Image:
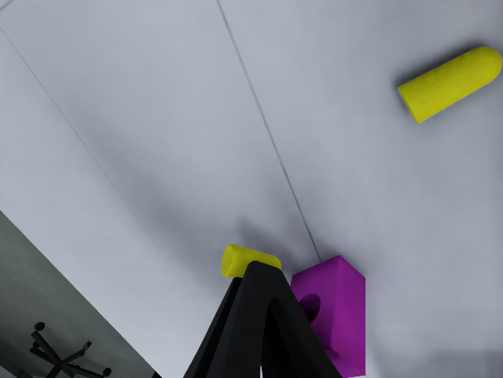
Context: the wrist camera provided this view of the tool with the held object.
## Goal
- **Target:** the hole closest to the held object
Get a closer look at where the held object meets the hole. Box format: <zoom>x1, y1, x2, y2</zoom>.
<zoom>190, 198, 370, 378</zoom>
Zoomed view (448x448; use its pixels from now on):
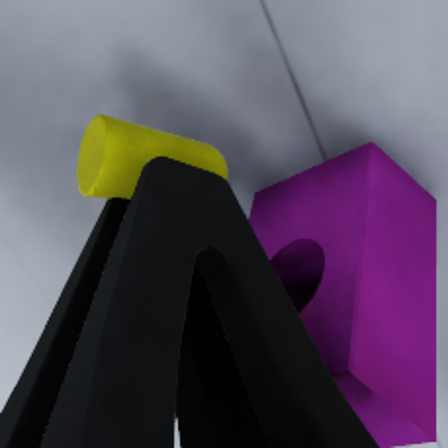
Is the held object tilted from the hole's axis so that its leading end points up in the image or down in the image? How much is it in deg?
Up, 26 degrees
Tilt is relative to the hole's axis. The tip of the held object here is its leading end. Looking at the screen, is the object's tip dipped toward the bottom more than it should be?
No
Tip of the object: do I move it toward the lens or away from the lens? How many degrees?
Toward the lens, 6°
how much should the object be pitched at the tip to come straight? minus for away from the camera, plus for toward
+6°
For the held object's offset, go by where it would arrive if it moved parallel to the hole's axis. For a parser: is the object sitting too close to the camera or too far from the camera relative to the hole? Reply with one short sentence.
It is too far from the camera.
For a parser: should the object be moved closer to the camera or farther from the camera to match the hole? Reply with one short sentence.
It should be moved closer to the camera.
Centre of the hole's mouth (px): [289, 279]
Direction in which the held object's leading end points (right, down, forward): [0.90, 0.25, 0.36]
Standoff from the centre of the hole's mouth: 21.2 mm
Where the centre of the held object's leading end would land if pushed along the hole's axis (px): [307, 248]
